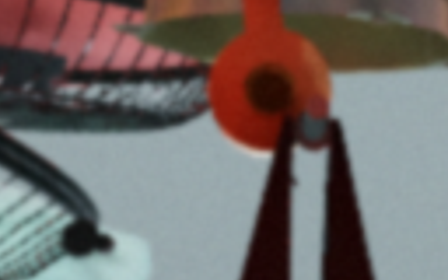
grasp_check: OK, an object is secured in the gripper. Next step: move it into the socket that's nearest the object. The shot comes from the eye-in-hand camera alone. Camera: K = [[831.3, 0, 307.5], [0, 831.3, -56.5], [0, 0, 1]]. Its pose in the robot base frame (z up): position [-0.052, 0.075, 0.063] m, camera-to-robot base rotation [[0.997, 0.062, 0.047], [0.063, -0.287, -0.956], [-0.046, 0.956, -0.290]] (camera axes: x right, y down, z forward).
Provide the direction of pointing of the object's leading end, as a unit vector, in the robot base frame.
[0.04, -0.99, 0.12]

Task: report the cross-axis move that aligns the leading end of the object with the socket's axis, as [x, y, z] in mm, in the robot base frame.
[-7.0, 0.0, -6.5]

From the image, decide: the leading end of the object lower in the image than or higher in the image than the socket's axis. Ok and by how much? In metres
Lower, 0.0068 m

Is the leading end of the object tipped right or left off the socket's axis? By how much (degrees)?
Right, 1.9°

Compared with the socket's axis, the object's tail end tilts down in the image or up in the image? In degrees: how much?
Up, 6.9°
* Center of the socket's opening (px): (270, 87)
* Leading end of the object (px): (312, 132)
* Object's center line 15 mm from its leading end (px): (316, 111)
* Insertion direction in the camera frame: [-0.06, 0.29, 0.96]
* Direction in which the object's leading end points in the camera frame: [-0.03, 0.40, 0.92]
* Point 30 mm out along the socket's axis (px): (274, 58)
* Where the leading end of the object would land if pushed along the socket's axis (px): (312, 132)
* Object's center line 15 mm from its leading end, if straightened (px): (320, 125)
